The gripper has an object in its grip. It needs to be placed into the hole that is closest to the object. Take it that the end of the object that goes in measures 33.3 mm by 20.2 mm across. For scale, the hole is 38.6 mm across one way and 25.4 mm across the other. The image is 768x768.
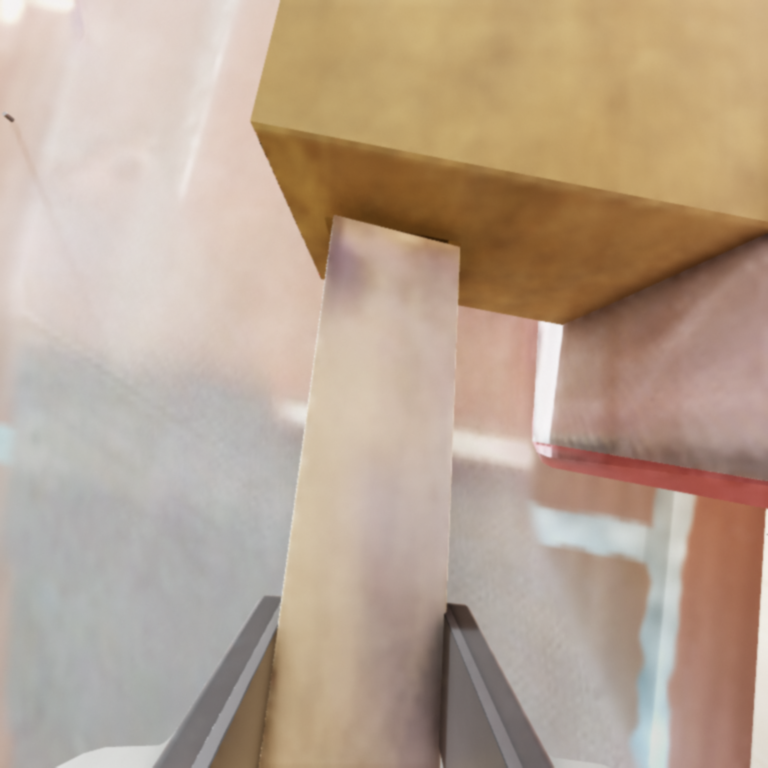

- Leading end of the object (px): (390, 255)
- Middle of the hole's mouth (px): (391, 255)
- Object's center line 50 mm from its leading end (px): (374, 432)
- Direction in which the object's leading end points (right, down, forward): [0.09, -0.98, 0.18]
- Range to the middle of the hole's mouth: 9.5 cm
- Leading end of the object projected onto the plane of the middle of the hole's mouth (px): (394, 239)
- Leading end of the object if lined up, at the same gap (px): (388, 270)
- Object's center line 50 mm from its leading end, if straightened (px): (357, 429)
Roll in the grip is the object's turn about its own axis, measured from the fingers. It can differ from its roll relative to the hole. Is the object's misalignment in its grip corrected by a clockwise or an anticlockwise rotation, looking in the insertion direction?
Anticlockwise
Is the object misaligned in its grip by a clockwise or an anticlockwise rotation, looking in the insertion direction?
Clockwise
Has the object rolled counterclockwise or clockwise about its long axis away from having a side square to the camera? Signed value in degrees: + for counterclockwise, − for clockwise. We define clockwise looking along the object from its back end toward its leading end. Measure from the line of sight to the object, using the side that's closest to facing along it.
-10.4
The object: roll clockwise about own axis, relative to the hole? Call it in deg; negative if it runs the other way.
10.4
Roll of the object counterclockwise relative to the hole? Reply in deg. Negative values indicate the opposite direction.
-10.4
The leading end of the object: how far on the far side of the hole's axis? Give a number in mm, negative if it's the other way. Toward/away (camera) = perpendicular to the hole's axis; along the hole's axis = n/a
-8.8
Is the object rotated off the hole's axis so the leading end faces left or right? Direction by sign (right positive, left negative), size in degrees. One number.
-4.9
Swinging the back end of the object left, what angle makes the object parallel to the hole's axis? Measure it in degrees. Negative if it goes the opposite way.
4.9
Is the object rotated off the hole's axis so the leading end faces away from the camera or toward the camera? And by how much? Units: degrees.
Away, 6.3 degrees
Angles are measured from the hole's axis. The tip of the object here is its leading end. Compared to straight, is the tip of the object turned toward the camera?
No
